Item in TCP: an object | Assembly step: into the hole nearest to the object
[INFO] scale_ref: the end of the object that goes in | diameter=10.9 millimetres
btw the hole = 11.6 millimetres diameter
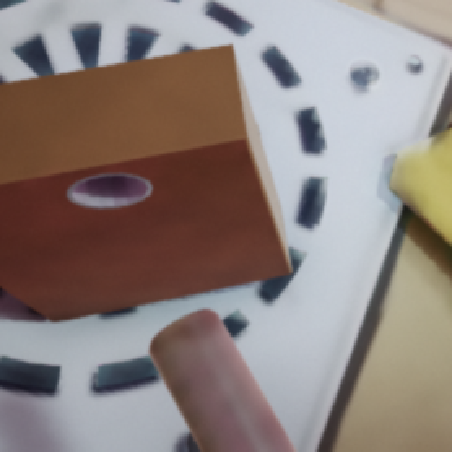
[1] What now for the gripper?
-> Swing the object's tail end 21° left, pivoting on its leading end. Shift the object 8 mm left and 7 mm farther from the camera. Then slide it straight in.
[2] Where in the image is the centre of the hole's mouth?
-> (110, 191)
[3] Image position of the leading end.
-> (180, 327)
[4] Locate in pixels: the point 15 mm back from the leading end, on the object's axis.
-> (230, 416)
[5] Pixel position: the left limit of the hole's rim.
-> (71, 195)
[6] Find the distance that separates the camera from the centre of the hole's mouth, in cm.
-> 14.1 cm
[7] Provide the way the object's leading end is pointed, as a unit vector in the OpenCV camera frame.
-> [-0.55, -0.79, 0.28]
